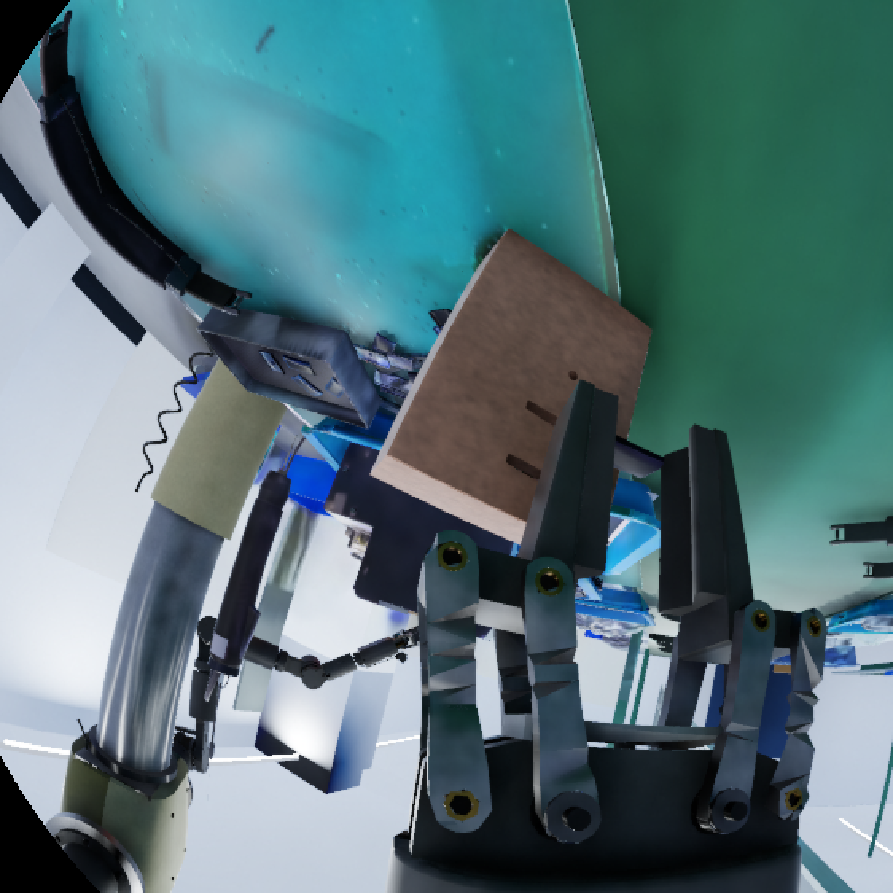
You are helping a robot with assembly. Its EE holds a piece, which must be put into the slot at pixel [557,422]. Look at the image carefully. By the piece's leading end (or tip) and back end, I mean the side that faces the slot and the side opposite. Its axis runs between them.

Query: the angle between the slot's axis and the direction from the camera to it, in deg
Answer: 37
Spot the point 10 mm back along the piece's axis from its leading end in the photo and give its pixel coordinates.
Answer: (624, 452)
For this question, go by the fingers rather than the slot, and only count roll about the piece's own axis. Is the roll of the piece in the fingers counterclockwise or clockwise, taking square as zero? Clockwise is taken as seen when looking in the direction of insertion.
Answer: clockwise
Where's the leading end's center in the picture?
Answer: (608, 462)
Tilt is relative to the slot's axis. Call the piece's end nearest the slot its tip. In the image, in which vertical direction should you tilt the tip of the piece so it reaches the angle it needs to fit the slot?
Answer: Up
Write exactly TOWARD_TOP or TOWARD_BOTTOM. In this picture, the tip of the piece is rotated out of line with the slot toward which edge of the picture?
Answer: TOWARD_BOTTOM
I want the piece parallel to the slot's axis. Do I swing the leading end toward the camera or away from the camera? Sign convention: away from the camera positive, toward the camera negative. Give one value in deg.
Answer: -2
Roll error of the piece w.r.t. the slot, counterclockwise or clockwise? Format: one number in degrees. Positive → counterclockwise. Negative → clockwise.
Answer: 1
